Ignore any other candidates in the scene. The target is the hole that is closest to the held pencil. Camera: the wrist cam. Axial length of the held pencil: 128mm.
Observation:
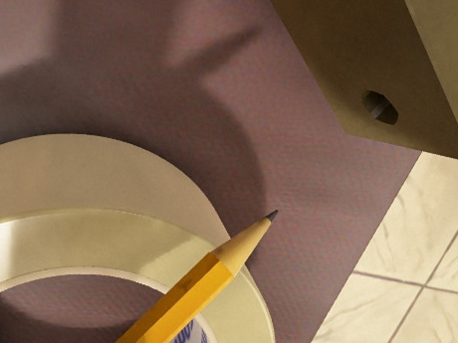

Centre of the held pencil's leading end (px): (277, 210)
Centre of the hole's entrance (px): (379, 107)
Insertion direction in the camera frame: [0.71, -0.70, 0.10]
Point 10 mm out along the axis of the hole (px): (349, 137)
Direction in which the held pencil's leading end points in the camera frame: [0.72, -0.68, 0.11]
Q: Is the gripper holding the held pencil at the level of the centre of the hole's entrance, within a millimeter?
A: No
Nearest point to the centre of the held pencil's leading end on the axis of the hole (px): (274, 214)
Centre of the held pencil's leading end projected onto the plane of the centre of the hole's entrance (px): (385, 100)
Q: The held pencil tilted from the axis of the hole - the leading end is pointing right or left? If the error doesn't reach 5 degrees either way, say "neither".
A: neither
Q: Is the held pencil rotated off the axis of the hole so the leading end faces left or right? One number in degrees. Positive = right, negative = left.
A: 1
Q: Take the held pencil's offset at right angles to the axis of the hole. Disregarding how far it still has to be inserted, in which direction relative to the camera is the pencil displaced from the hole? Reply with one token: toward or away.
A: toward
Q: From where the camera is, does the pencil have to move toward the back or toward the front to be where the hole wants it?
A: back
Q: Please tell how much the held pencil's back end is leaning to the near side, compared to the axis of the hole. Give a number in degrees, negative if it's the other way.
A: 0
